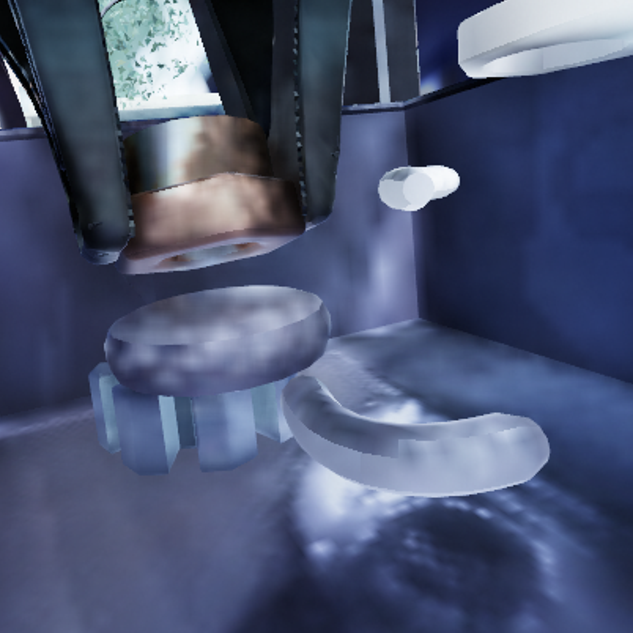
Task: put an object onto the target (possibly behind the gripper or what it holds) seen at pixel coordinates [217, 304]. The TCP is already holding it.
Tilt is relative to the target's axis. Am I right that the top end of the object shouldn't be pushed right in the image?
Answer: No

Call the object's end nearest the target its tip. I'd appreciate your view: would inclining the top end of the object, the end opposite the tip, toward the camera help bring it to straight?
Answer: Yes

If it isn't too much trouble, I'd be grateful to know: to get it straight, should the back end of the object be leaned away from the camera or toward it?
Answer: Toward
